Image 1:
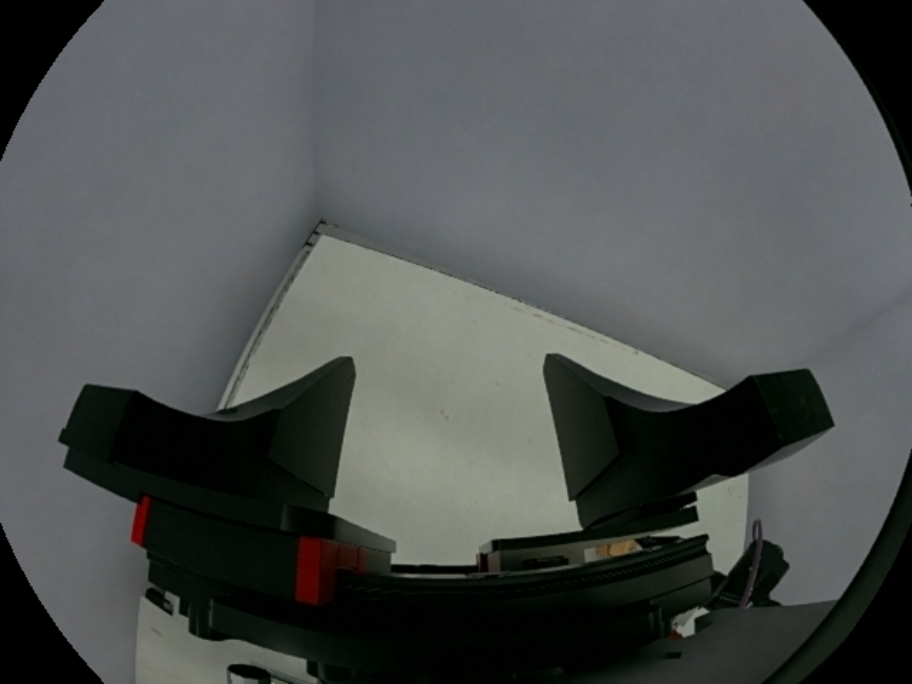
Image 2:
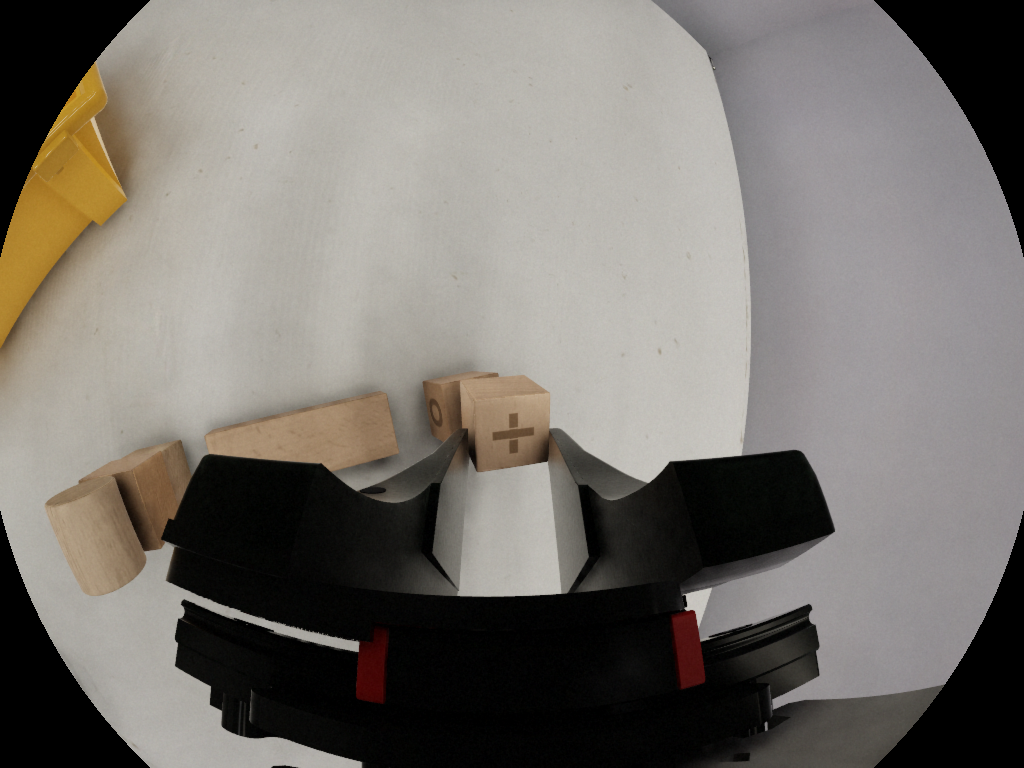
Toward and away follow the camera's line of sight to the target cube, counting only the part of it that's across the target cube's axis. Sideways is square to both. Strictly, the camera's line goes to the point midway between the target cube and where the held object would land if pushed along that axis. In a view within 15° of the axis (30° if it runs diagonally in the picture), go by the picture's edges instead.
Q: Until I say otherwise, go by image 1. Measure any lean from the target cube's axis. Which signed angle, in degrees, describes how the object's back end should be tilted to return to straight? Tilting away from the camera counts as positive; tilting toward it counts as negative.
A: -13°
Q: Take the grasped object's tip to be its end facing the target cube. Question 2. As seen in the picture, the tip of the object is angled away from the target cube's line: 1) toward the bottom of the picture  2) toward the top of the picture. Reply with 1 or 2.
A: 2
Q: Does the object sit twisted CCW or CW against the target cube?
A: It sits twisted 4° CW.
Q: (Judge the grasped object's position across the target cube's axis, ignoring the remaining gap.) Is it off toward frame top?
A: Yes
